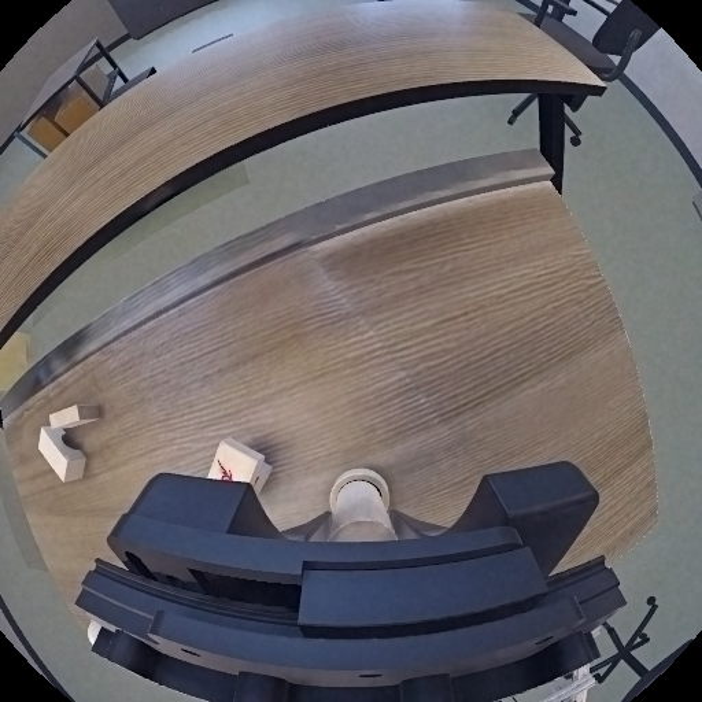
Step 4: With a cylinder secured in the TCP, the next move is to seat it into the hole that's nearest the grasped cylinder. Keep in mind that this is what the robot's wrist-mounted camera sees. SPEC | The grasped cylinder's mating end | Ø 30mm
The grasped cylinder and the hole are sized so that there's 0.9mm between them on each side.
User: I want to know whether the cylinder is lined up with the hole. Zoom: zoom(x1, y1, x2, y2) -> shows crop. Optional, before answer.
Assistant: zoom(280, 430, 450, 600)
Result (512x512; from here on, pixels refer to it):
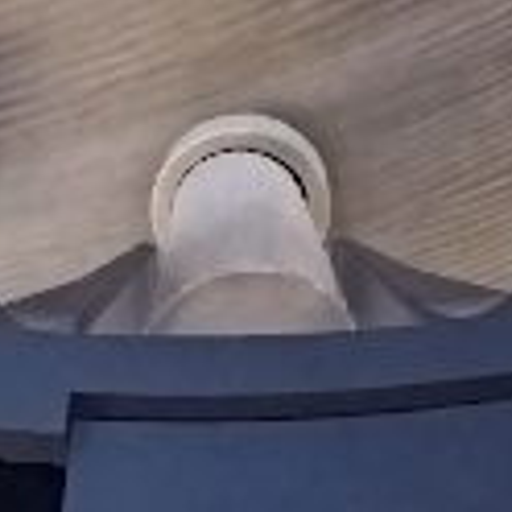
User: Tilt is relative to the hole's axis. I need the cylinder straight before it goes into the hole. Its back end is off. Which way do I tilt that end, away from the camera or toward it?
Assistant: Away from the camera.
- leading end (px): (238, 213)
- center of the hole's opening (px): (240, 213)
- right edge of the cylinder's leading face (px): (303, 218)
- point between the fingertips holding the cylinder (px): (239, 260)
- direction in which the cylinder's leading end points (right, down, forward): [0.01, 0.24, 0.97]
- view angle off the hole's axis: 21 degrees
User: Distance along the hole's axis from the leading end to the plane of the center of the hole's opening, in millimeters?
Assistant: Hard to tell at this size: about 0 to 22 mm. A closer look would help.
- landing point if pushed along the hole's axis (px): (238, 206)
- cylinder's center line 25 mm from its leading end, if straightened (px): (233, 255)
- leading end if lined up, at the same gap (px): (239, 220)
